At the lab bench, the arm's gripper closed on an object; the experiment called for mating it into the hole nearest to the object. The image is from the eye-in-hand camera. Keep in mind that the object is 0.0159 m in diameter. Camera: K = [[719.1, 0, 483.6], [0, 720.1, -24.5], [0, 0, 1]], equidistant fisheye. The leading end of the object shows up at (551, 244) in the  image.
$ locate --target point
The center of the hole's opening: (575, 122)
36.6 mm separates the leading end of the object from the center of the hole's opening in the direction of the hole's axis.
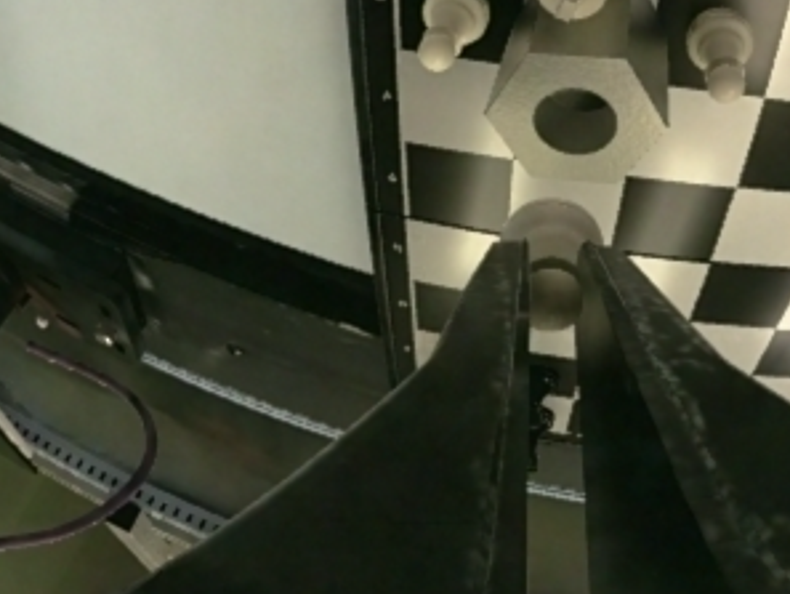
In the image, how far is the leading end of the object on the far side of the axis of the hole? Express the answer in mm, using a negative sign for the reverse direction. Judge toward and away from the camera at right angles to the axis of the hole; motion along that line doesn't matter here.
-4.8
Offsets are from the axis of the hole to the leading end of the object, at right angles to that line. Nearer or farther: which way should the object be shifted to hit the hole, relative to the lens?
Farther
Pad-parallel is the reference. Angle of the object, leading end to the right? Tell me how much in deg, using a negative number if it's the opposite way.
+3
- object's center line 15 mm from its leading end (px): (550, 284)
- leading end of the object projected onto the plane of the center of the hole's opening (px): (576, 103)
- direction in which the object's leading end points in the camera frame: [0.09, 0.00, 1.00]
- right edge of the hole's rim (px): (617, 129)
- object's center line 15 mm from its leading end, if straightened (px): (536, 322)
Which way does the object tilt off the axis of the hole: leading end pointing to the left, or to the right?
left
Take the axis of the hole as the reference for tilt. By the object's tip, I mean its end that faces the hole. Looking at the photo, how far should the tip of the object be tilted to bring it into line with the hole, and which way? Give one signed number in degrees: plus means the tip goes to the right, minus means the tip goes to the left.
4°
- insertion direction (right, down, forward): [0.20, -0.45, 0.87]
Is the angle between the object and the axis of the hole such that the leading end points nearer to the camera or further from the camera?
further
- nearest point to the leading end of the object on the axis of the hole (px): (550, 264)
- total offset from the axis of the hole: 4.8 mm
